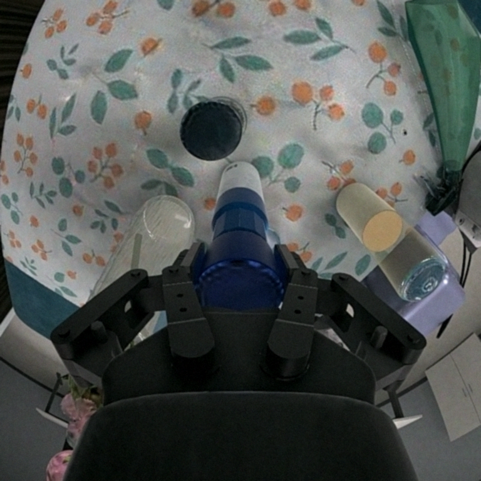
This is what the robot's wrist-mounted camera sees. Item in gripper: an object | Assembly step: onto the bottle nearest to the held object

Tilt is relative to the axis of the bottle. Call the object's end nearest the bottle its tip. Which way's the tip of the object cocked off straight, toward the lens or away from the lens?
Away
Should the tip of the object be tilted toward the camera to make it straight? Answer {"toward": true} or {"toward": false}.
{"toward": true}
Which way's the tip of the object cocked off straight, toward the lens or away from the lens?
Away
